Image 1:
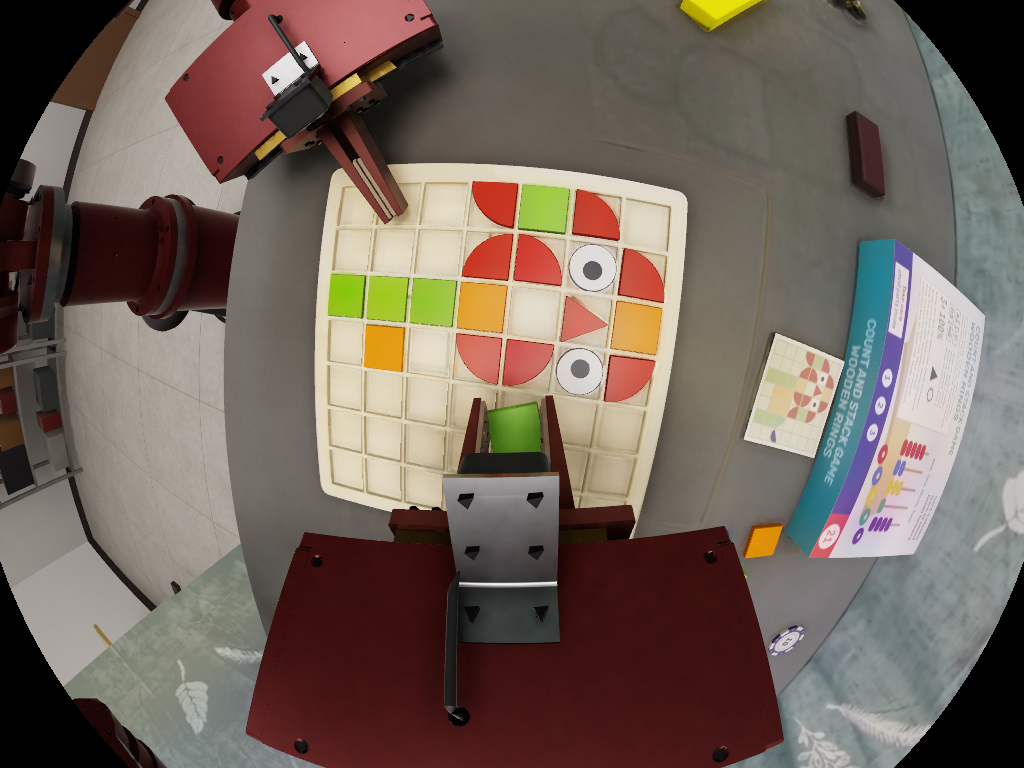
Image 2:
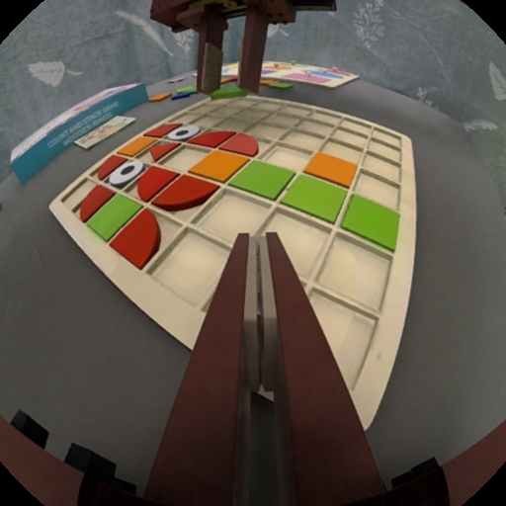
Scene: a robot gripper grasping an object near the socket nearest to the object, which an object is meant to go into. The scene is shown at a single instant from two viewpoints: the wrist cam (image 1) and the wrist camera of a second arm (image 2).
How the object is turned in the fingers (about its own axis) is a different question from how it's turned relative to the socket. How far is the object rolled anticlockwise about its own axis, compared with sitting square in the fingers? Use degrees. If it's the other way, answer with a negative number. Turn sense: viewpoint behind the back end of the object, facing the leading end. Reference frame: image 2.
+9
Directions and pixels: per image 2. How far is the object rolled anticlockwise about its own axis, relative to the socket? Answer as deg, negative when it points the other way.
+18
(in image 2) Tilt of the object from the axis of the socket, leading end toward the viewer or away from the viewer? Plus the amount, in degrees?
toward, 2°
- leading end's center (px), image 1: [516, 430]
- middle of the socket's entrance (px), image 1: [521, 417]
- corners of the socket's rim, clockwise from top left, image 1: [500, 390], [547, 397], [540, 442], [495, 435]
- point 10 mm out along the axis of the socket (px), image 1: [519, 422]
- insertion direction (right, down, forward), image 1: [0.12, -0.19, 0.98]
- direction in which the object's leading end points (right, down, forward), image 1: [0.04, -0.19, 0.98]
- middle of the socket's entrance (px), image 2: [235, 123]
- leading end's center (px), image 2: [233, 93]
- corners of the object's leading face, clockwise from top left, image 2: [210, 100], [223, 91], [254, 89], [246, 96]
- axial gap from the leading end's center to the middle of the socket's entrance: 25.1 mm
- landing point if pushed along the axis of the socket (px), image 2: [236, 123]
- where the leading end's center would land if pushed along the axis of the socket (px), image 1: [520, 417]
